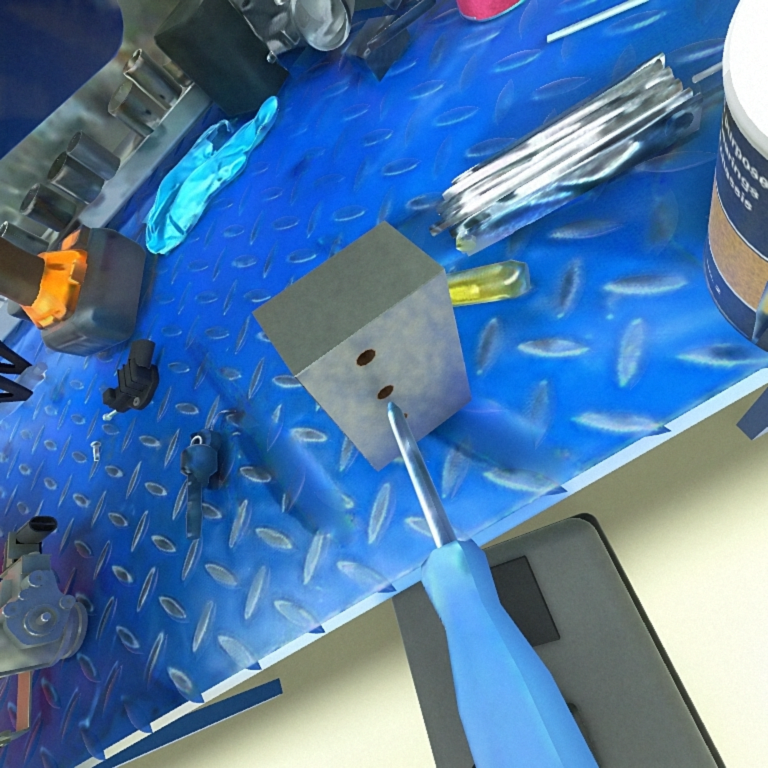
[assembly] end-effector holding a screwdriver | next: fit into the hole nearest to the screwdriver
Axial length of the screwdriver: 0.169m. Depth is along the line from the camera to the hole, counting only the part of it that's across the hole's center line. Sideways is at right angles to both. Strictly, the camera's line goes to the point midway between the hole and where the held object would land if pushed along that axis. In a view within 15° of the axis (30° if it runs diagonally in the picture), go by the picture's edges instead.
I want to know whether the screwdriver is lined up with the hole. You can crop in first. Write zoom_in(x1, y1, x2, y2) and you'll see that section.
zoom_in(370, 360, 470, 460)
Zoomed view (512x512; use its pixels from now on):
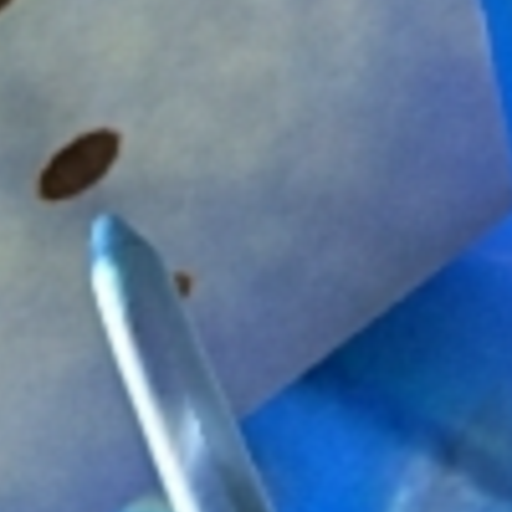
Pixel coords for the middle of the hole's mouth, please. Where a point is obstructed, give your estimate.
[78, 165]
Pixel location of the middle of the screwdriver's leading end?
[106, 224]
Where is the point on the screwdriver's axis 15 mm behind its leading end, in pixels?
[155, 342]
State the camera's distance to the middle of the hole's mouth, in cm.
16.2 cm
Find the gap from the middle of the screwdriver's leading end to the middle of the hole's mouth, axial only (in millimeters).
1
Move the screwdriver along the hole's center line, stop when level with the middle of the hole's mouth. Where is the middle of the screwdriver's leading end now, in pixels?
[98, 213]
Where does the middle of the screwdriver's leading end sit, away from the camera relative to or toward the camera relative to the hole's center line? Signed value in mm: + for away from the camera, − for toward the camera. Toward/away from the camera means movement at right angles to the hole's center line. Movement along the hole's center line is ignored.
7
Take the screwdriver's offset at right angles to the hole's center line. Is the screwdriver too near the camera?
No
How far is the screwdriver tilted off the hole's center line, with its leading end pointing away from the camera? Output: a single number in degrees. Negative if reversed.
23.0
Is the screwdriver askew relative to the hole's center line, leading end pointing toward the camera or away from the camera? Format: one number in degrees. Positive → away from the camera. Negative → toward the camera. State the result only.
23.0
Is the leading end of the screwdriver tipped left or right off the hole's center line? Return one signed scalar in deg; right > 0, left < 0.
10.0
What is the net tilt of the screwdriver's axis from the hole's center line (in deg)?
25.0
